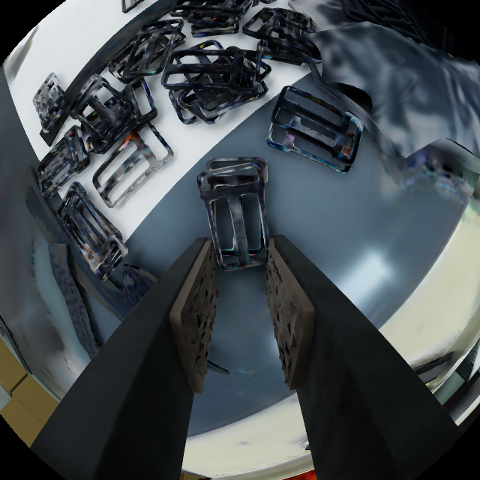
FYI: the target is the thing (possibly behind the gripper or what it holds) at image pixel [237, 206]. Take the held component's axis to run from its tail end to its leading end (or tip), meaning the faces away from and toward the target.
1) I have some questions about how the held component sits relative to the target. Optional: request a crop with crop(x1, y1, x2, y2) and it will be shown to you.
crop(110, 120, 350, 360)
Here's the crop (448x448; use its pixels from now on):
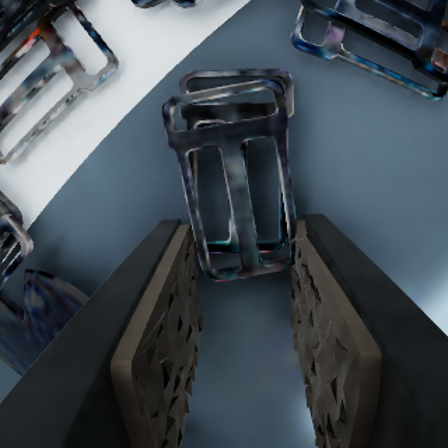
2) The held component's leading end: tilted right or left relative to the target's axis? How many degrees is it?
0°
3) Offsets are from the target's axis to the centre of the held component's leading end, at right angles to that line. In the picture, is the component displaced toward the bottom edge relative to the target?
Yes
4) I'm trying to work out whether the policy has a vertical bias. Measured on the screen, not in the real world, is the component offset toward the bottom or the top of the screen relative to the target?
Bottom
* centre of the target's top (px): (237, 161)
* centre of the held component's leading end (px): (237, 183)
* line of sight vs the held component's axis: 10°
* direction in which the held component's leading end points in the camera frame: [-0.01, -0.28, 0.96]
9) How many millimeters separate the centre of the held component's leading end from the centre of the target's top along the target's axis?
Unclear when looking along the axis: roughly 0 to 10 mm. A look from the side would help.
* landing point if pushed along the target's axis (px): (237, 182)
